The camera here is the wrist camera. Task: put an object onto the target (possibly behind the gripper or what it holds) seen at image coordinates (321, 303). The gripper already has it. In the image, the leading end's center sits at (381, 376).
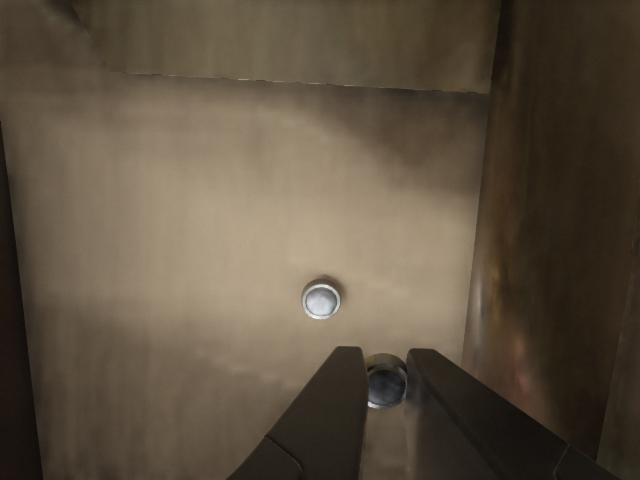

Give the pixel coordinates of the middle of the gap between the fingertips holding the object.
(374, 377)
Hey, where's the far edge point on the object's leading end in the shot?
(384, 400)
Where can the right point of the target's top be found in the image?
(341, 300)
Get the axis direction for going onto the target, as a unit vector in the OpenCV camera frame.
[-0.02, -0.32, 0.95]
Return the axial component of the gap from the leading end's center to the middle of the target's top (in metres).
0.040 m
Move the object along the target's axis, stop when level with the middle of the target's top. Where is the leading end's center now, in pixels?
(362, 280)
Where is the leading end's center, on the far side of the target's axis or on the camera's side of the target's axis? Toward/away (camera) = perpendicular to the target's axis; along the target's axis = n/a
Camera's side
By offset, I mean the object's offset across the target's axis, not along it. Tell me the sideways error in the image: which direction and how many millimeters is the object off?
Right, 9 mm
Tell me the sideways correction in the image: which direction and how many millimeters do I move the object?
Left, 9 mm
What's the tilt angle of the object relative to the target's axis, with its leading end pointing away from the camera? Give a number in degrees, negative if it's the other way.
0
